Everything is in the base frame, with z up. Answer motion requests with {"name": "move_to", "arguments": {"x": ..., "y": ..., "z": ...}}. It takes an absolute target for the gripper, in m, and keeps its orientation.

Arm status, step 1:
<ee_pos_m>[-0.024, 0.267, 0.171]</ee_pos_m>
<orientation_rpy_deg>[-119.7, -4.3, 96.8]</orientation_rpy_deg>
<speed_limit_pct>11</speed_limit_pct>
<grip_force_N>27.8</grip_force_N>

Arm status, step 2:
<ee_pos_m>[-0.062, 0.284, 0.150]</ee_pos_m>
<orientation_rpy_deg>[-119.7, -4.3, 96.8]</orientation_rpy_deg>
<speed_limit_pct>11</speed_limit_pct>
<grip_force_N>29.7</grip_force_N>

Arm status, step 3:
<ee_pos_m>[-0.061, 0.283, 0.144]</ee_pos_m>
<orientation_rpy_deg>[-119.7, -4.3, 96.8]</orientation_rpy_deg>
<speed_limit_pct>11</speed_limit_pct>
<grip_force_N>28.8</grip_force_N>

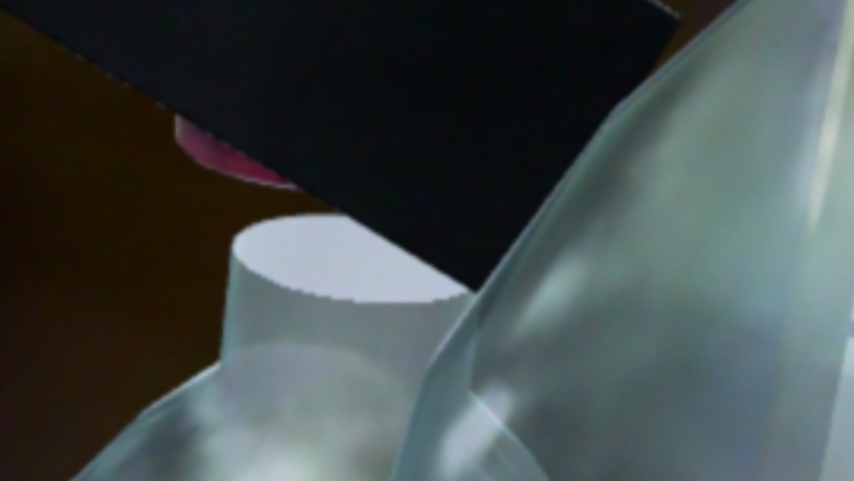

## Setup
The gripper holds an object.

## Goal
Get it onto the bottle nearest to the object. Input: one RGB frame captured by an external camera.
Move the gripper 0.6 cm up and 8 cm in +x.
{"name": "move_to", "arguments": {"x": 0.019, "y": 0.283, "z": 0.150}}

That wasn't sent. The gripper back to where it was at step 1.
{"name": "move_to", "arguments": {"x": -0.024, "y": 0.267, "z": 0.171}}
